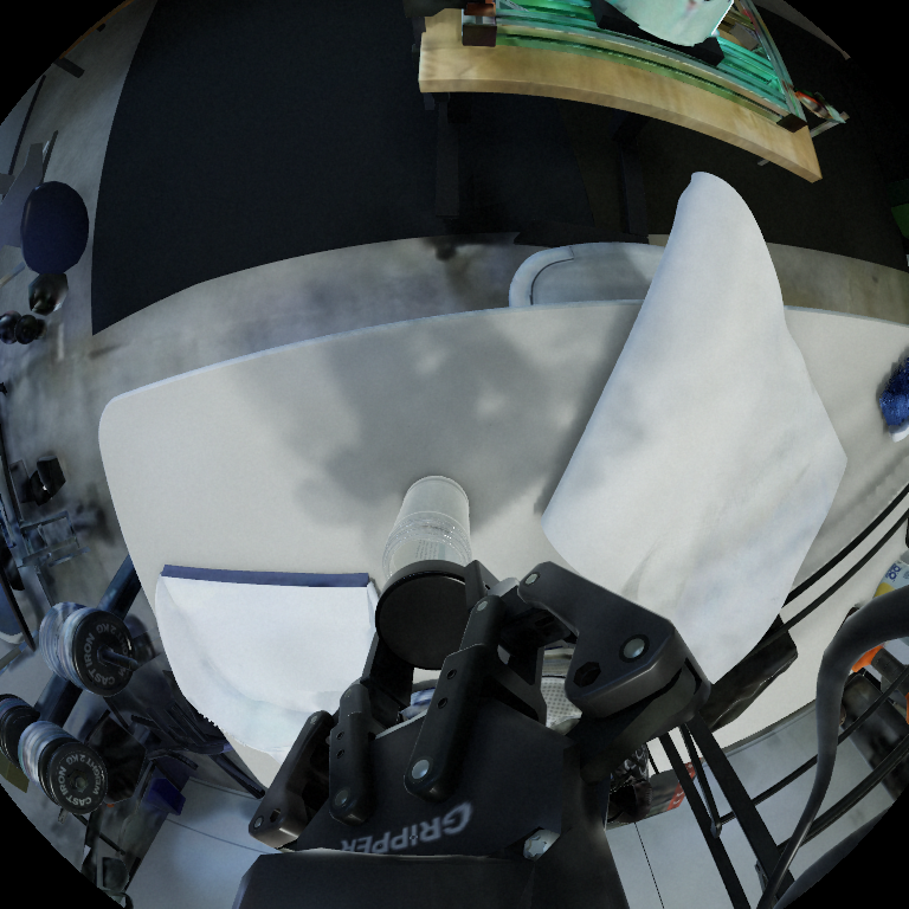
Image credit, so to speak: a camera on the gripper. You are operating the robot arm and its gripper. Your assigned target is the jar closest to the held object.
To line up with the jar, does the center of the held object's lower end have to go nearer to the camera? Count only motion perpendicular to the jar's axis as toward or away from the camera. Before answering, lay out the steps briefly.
Leading end at (435,610), jar at (425,573)
Gap along the axis ≈ 27.7 mm
Pushed straight on, it lands at (438,579)
Its miss has a component of 4.6 px further from the camera
Scale that way ≈ 1.7 px/mm
Offset = 4.6 / 1.7 = 2.7 mm
Answer: Yes
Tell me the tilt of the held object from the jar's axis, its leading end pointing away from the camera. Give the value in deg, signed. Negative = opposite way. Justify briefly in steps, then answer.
Leading end at (435,610)
10 mm back along its center line: (434,622)
If it were straight, that would be at (433,623)
The difference has a component of 1.9 px nearer to the camera
At about 1.86 px/mm, that's 1.9 / 1.86 = 1.0 mm
Its rear end leans asin(1.0 / 10) = 6° that way, so its leading end points further from the camera
Answer: 6
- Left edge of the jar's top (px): (382,566)
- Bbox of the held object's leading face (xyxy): [378, 559, 491, 655]
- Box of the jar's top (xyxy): [383, 534, 468, 608]
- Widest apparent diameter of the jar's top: 86 px
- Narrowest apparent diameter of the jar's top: 73 px
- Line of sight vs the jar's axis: 30°
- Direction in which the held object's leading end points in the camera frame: [-0.02, -0.11, 0.99]
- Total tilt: 6°
